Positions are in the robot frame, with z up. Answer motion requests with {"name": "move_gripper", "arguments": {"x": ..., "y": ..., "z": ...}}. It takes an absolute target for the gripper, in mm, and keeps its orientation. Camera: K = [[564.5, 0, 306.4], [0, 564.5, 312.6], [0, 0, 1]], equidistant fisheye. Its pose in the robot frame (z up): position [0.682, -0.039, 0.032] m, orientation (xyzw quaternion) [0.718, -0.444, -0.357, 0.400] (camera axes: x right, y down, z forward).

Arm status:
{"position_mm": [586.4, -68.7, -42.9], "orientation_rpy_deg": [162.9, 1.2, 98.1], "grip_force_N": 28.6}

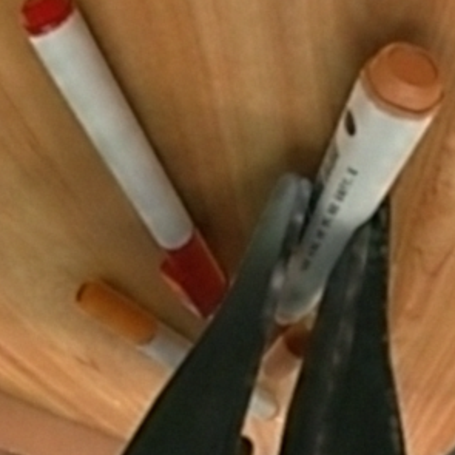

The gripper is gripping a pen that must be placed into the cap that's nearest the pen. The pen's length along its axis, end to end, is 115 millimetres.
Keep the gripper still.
{"name": "move_gripper", "arguments": {"x": 586.4, "y": -68.7, "z": -42.9}}
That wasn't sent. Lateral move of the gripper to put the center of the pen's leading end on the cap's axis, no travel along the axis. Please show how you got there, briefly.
Now at [586.4, -68.7, -42.9]
Move by [0.4, -9.8, 0.8]
x: 586.4 + 0.4 = 586.8
y: -68.7 - 9.8 = -78.5
z: -42.9 + 0.8 = -42.1
Final answer: {"name": "move_gripper", "arguments": {"x": 586.8, "y": -78.5, "z": -42.1}}
